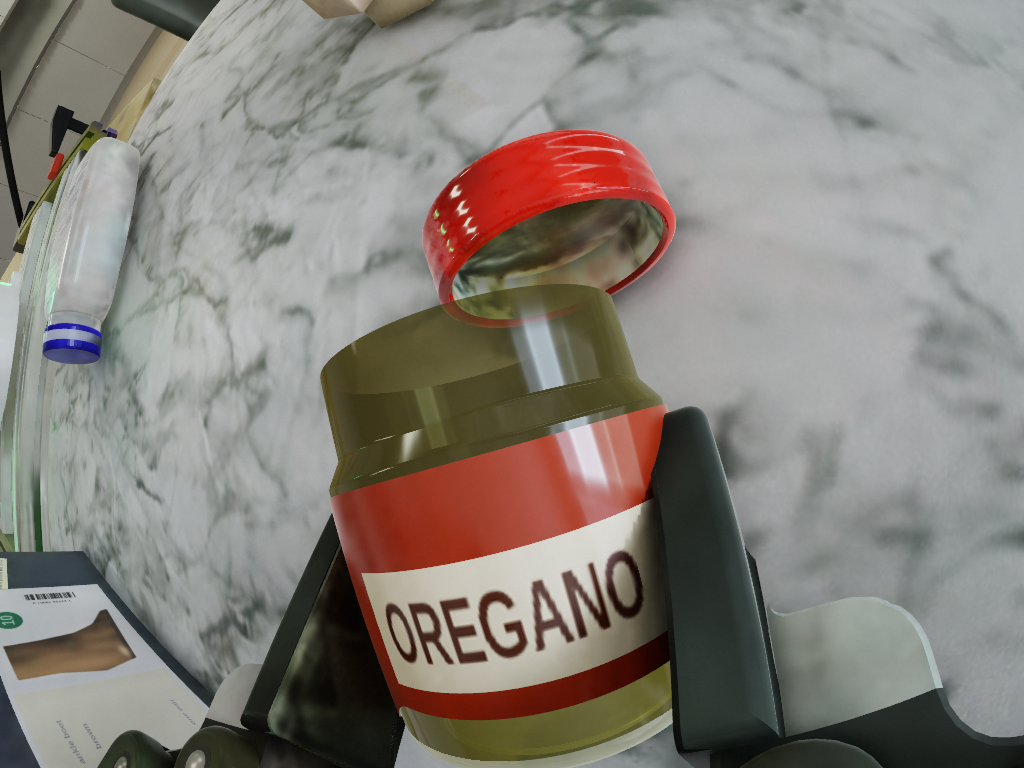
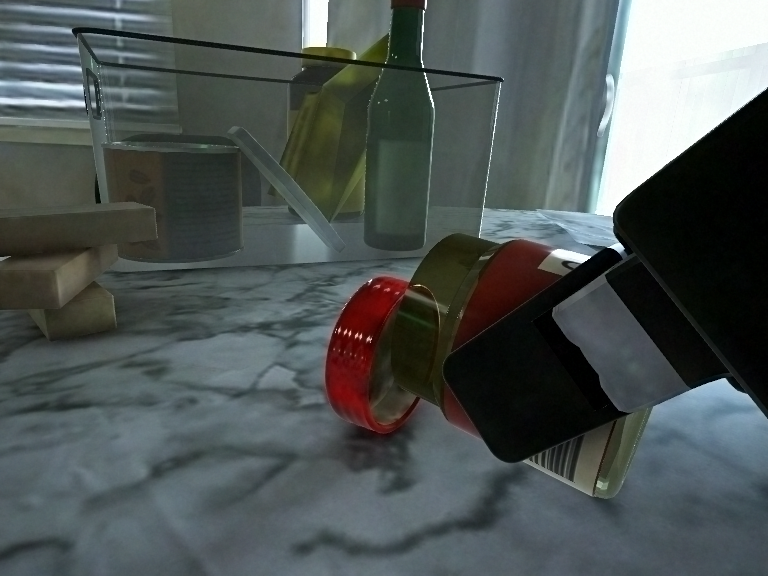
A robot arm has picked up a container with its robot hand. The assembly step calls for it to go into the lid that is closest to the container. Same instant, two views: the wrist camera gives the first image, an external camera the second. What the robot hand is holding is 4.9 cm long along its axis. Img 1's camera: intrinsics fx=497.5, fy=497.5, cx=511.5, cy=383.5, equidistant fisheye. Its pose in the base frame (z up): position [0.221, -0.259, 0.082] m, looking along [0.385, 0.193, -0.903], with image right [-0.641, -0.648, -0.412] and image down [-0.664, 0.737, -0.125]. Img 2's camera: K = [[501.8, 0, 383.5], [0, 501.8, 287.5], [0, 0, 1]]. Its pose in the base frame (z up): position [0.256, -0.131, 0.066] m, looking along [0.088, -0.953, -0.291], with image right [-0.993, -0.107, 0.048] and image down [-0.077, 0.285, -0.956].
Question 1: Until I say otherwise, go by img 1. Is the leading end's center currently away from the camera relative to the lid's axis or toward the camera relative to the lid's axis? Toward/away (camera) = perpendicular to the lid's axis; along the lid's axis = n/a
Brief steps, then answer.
Img 1: leading end at (468, 348), lid at (562, 270)
Img 2: leading end at (439, 313), lid at (406, 359)
Let g be the gap along the axis, d the offset away from img 1's camera, and s the offset to the right in img 1
s ≈ -17.3 mm
In img 1 it looks 4.9 mm out along the axis: 0.9 g + 0.43 d + 0.05 s = 4.9
In img 2 it looks -12.8 mm across the axis (down is positive): 0.98 d - 0.19 s = -12.8
Solving: g = 14.2 mm, d = -16.4 mm
Answer: Toward
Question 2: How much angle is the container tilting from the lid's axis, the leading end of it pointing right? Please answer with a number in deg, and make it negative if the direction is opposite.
2
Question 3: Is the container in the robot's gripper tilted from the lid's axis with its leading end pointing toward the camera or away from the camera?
Toward
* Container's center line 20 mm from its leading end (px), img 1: (509, 493)
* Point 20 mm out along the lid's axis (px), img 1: (602, 375)
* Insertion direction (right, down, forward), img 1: [-0.30, -0.92, 0.27]
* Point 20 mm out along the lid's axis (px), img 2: (471, 378)
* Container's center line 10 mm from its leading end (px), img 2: (476, 327)
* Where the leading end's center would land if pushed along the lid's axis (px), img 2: (389, 301)
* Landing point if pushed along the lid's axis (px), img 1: (443, 261)
